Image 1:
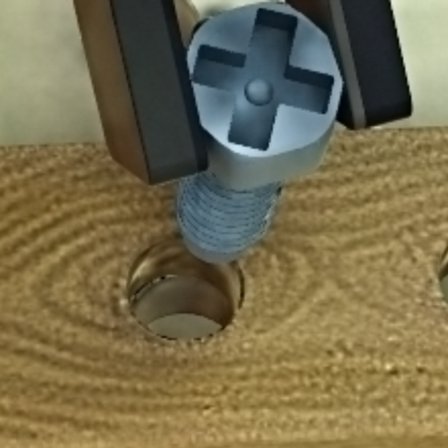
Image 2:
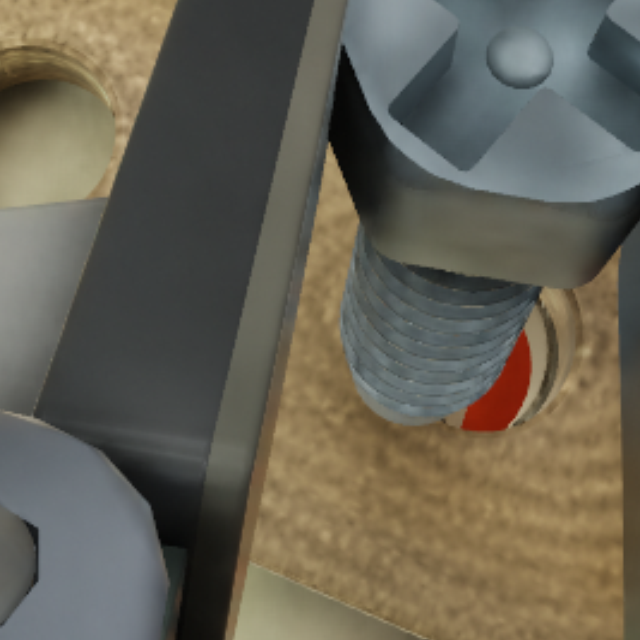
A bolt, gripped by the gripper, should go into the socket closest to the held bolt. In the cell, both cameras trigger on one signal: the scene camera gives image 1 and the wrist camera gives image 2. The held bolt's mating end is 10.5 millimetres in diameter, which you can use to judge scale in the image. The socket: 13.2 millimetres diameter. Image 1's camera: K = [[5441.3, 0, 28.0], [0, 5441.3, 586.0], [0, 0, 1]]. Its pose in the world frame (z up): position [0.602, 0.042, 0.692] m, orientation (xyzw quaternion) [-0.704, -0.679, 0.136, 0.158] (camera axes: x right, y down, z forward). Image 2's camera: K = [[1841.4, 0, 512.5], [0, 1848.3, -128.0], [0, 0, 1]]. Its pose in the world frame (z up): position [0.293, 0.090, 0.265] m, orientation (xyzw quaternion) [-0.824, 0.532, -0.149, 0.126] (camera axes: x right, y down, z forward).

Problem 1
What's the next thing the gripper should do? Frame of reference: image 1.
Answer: Tilt the bolt's tail end 3.2° left and 9.6° away from the camera, pivoting on its leading end. Shift the bolt 3.1 mm left and 5.2 mm toward the camera. Then guide it straight in.
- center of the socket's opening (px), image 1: (183, 286)
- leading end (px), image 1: (216, 230)
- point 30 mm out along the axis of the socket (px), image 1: (196, 162)
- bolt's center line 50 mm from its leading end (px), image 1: (260, 86)
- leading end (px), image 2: (411, 366)
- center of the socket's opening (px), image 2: (484, 334)
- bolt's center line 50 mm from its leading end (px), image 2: (526, 40)
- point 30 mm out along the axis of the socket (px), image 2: (536, 260)
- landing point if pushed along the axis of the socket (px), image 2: (407, 373)
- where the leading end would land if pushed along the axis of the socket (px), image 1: (214, 249)
